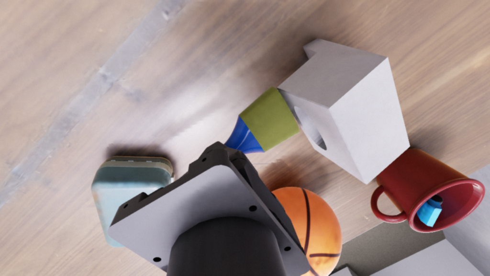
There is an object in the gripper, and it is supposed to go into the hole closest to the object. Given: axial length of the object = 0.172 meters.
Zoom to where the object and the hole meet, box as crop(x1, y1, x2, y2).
crop(220, 50, 350, 180)
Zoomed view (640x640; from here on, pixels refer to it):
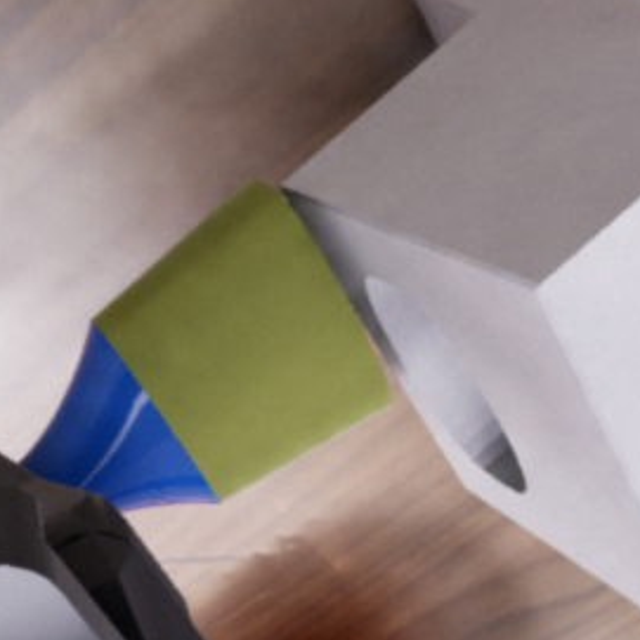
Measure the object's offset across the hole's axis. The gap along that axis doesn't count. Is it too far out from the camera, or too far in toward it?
Too far out from the camera, 4 mm.
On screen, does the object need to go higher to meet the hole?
No
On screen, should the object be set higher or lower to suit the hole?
lower
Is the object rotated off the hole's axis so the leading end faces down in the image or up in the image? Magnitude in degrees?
Down, 4.7°
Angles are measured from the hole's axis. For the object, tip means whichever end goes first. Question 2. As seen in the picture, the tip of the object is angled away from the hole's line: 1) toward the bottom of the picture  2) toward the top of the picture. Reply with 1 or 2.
1
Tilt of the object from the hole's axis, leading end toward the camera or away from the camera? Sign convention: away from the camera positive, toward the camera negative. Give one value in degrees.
0.0
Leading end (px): (323, 297)
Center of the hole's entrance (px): (447, 390)
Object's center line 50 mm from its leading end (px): (108, 454)
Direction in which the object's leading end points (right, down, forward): [0.81, -0.59, 0.01]
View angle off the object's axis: 76.7°
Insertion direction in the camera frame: [0.76, -0.66, 0.01]
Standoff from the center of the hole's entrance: 5 mm
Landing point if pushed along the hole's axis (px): (341, 281)
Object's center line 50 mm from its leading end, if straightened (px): (122, 471)
